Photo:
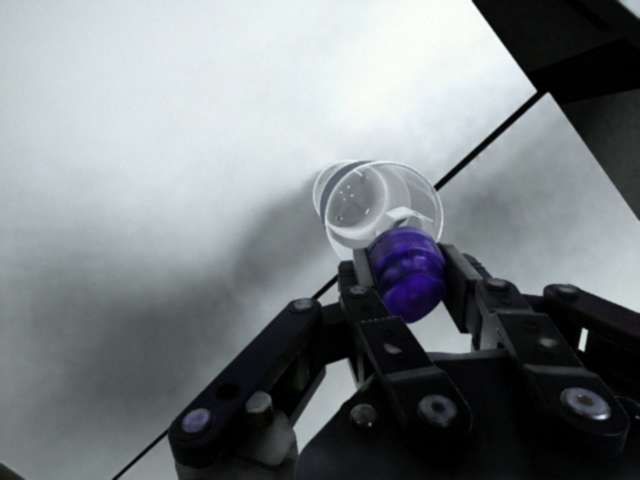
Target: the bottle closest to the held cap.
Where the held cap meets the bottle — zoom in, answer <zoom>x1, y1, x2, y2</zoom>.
<zoom>310, 170, 490, 350</zoom>
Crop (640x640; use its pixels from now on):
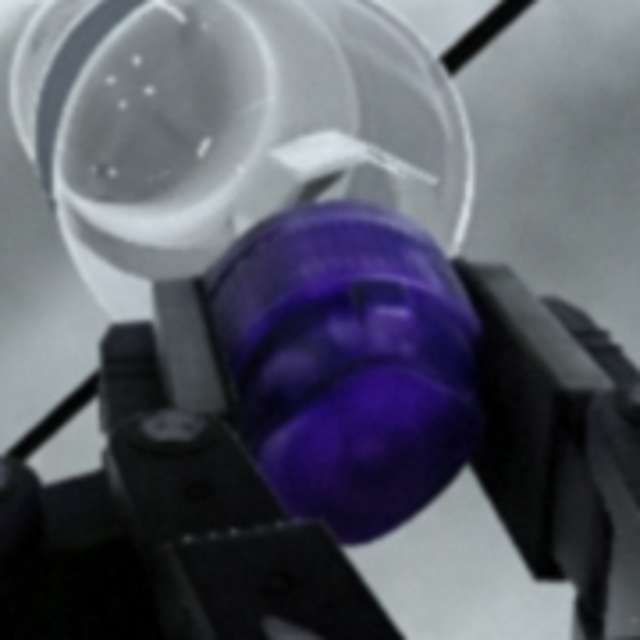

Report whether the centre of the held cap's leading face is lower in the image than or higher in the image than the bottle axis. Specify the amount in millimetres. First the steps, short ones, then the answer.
Leading end at (325, 313), bottle at (360, 247)
Gap along the axis ≈ 15.0 mm
Pushed straight on, it lands at (294, 284)
Its miss has a component of 35.8 px toward the bottom of the picture
Scale that way ≈ 7.24 px/mm
Offset = 35.8 / 7.24 = 4.9 mm
Answer: 4.9 mm lower

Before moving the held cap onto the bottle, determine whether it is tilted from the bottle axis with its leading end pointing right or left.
right

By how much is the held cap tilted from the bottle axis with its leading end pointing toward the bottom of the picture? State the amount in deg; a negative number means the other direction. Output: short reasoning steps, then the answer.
Leading end at (325, 313)
20 mm back along its center line: (358, 410)
If it were straight, that would be at (377, 362)
The difference has a component of 51.1 px toward the bottom of the picture
At about 8.7 px/mm, that's 51.1 / 8.7 = 5.9 mm
Its tail end leans asin(5.9 / 20) = 17° that way, so its leading end points toward the top of the picture
Answer: -17

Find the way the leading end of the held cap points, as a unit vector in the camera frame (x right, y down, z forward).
[0.01, -0.49, 0.87]
